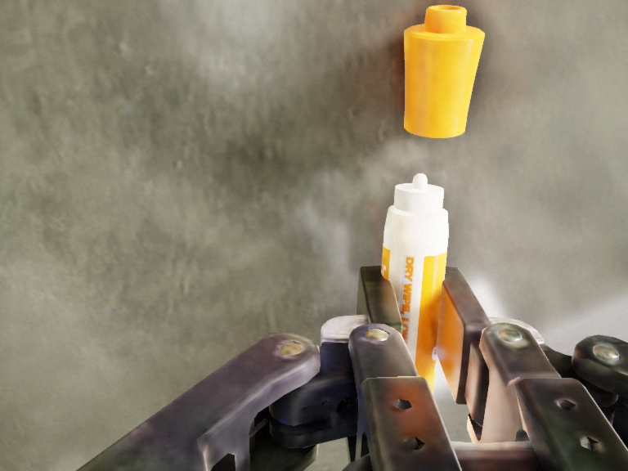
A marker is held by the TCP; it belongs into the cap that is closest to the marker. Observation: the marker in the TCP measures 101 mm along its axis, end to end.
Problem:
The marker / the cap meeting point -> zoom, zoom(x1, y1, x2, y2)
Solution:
zoom(290, 70, 590, 370)
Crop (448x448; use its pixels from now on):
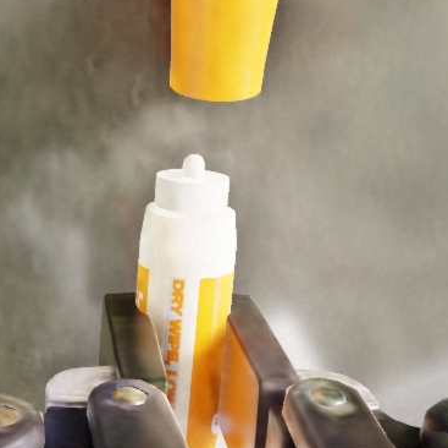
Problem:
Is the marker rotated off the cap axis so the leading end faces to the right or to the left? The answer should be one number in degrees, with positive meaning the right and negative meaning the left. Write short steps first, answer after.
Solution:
Leading end at [194, 154]
30 mm back along its center line: [181, 315]
If it were straight, that would be at [180, 298]
The difference has a component of 2.5 px to the right
At about 5.39 px/mm, that's 2.5 / 5.39 = 0.5 mm
Its back end leans asin(0.5 / 30) = 1° that way, so its leading end points to the left
So: -1
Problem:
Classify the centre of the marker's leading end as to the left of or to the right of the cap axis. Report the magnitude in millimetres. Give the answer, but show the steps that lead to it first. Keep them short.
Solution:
Leading end at [194, 154], cap at [214, 85]
Gap along the axis ≈ 11.5 mm
Pushed straight in, it lands at [200, 91]
Its miss has a component of 13.5 px to the left
Scale that way ≈ 5.99 px/mm
Offset = 13.5 / 5.99 = 2.3 mm
So: Left, 2.3 mm
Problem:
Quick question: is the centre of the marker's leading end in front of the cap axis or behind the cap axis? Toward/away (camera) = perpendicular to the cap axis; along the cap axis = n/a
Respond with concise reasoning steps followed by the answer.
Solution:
Leading end at [194, 154], cap at [214, 85]
Gap along the axis ≈ 11.5 mm
Pushed straight in, it lands at [200, 91]
Its miss has a component of 6.6 px toward the viewer
Scale that way ≈ 1.98 px/mm
Offset = 6.6 / 1.98 = 3.3 mm
So: In front
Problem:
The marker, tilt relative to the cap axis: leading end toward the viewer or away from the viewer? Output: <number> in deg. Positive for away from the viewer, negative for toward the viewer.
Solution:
13
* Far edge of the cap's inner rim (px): [215, 72]
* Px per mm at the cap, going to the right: 5.9
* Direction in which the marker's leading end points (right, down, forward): [0.03, -0.96, -0.29]
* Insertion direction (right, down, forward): [0.00, -0.87, -0.50]
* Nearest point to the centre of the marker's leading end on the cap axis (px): [208, 147]
